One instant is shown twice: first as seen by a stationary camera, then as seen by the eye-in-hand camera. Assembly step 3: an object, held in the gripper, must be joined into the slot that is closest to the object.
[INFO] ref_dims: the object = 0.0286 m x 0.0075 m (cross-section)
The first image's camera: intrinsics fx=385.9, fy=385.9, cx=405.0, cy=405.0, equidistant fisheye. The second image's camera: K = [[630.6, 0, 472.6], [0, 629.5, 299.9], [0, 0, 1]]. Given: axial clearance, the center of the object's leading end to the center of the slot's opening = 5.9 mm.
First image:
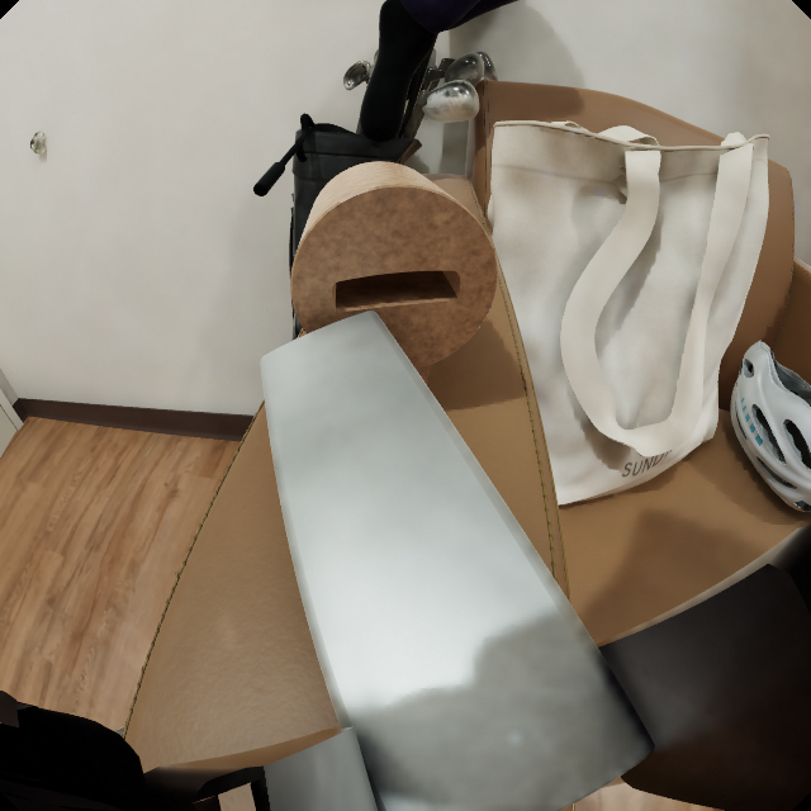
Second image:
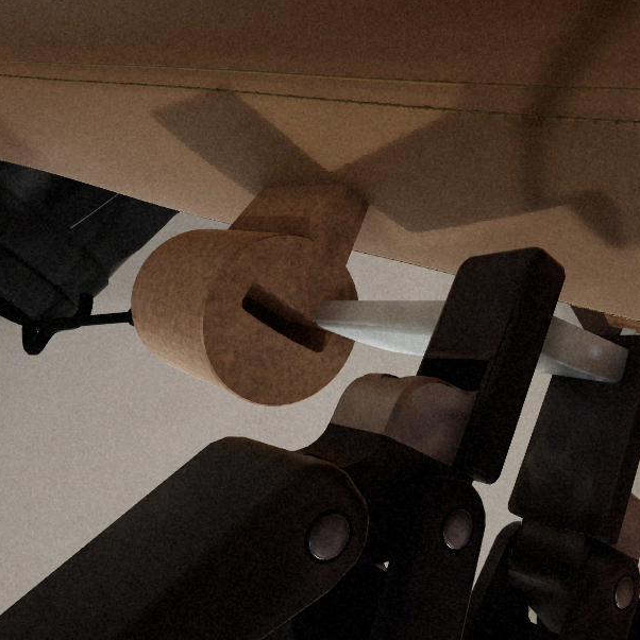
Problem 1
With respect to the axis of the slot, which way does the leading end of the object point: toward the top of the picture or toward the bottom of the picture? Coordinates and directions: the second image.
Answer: down
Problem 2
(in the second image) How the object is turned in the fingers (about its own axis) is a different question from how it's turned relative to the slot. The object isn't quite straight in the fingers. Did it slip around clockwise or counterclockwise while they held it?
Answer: It slipped around counterclockwise, 10 degrees.
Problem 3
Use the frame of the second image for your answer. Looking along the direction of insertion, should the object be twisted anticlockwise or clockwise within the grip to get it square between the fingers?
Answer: clockwise
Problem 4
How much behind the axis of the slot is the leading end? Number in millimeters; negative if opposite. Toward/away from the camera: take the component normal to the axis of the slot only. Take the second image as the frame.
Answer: 20.1
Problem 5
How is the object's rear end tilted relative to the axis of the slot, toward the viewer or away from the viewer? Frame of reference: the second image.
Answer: toward
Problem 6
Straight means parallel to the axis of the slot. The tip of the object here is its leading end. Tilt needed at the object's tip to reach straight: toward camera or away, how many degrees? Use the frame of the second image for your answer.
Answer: Toward, 12°
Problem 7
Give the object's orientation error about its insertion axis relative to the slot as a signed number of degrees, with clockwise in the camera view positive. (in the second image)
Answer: -10°
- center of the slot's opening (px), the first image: (397, 289)
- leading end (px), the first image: (320, 342)
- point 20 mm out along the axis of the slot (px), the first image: (410, 334)
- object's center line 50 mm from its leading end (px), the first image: (394, 530)
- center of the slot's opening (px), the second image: (288, 321)
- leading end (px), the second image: (360, 328)
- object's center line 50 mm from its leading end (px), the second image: (452, 336)
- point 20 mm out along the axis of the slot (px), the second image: (328, 330)
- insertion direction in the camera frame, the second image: [-0.71, -0.10, 0.69]
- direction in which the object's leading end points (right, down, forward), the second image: [-0.57, 0.00, 0.82]
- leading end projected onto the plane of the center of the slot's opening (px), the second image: (349, 326)
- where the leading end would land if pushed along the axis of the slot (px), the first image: (321, 329)
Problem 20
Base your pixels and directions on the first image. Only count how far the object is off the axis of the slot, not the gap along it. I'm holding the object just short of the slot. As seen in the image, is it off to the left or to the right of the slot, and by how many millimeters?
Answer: To the left, 18.3 mm
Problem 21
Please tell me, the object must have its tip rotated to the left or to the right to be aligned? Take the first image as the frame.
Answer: To the right.
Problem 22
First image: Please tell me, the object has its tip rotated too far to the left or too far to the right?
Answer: Too far to the left.
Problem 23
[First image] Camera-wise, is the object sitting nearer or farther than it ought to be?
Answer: farther
